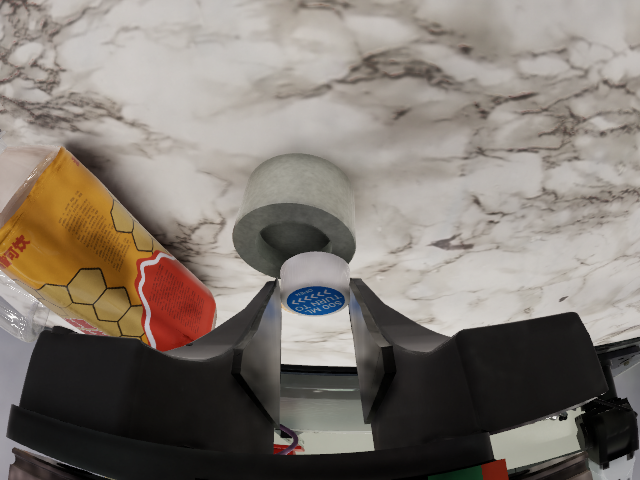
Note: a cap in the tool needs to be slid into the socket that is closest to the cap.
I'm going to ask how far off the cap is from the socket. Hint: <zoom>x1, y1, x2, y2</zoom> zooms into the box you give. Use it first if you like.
<zoom>220, 170, 400, 350</zoom>
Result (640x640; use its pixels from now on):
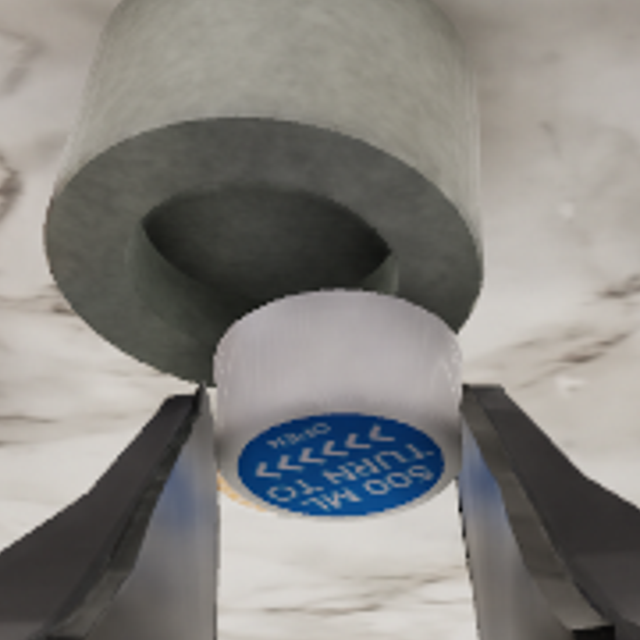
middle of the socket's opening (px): (260, 276)
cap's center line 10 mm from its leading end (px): (339, 433)
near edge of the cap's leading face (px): (349, 288)
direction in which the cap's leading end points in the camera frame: [-0.03, -0.76, 0.65]
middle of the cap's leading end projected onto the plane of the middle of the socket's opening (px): (339, 351)
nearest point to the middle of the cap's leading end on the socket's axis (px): (258, 291)
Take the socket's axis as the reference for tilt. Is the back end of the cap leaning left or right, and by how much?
Right, 4°
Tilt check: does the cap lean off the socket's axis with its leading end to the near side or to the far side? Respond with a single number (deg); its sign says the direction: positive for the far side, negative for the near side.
1
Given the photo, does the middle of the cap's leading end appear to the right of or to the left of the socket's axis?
right
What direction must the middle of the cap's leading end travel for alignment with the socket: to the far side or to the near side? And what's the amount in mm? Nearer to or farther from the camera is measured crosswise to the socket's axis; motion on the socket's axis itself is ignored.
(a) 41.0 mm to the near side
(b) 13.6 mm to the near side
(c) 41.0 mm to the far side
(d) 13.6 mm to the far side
b
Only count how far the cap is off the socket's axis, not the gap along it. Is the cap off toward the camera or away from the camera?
away from the camera
